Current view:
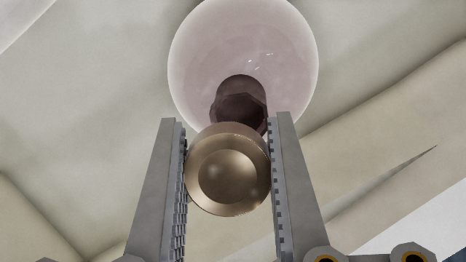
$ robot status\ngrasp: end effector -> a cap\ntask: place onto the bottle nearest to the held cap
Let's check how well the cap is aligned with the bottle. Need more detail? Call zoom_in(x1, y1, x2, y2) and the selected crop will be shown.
zoom_in(110, 0, 300, 190)
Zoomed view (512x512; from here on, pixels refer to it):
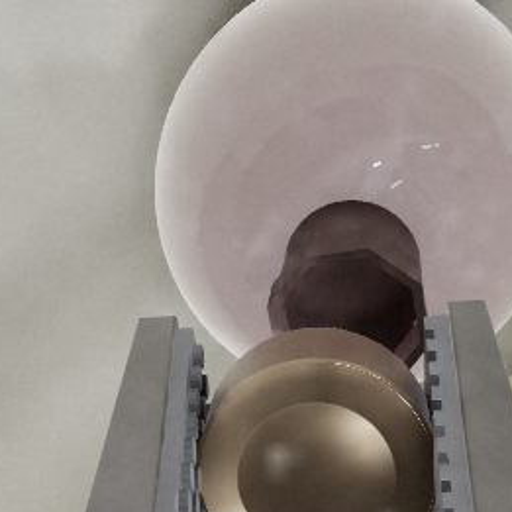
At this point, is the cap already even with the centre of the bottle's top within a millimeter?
No
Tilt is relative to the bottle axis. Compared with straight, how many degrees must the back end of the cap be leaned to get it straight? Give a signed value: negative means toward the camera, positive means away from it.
+6°
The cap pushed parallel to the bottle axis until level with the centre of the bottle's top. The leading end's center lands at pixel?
[326, 365]
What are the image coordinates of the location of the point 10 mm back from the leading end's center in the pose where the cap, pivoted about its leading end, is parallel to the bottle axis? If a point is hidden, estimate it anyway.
[316, 470]
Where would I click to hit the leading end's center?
[319, 434]
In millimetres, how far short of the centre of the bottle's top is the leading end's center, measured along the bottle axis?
22.4 mm
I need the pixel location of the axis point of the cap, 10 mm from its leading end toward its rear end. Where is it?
[318, 463]
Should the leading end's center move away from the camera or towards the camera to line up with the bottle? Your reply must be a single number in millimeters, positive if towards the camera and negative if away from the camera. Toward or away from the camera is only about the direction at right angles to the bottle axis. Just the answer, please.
6.5
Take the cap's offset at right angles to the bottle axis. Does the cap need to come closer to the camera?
Yes.
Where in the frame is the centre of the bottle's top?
[348, 326]
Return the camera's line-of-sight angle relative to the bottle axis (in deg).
22°
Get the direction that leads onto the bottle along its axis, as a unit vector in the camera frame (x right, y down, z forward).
[0.04, -0.39, 0.92]
